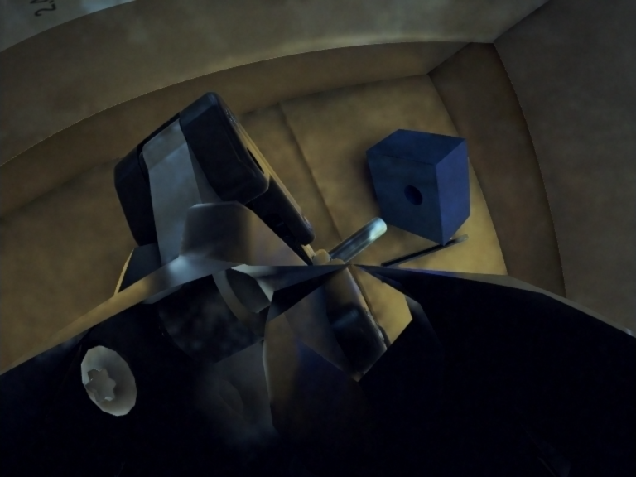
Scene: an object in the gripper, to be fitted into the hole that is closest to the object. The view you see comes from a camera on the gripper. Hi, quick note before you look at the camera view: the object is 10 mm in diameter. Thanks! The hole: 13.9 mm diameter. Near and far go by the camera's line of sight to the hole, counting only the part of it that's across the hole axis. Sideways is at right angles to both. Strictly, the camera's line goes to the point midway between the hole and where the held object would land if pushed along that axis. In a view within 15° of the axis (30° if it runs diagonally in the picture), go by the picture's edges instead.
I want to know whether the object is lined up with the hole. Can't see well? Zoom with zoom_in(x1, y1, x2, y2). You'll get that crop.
zoom_in(320, 170, 430, 280)
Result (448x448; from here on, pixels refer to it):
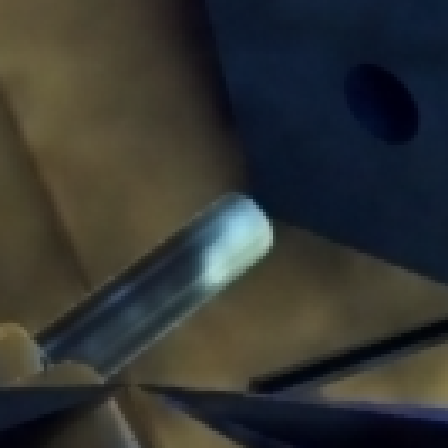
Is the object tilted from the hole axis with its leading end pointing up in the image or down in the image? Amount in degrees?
down, 3°
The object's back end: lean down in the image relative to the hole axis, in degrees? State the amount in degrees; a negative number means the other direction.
-3
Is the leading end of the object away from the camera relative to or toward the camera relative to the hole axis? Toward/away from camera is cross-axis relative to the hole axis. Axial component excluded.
away
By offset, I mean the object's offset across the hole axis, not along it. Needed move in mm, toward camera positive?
2 mm
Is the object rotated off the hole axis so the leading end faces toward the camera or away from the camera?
away
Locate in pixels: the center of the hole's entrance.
[380, 104]
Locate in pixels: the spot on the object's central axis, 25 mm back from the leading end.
[119, 319]
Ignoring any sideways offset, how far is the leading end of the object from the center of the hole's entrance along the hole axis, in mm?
30 mm
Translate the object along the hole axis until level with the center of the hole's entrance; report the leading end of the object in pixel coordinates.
[374, 109]
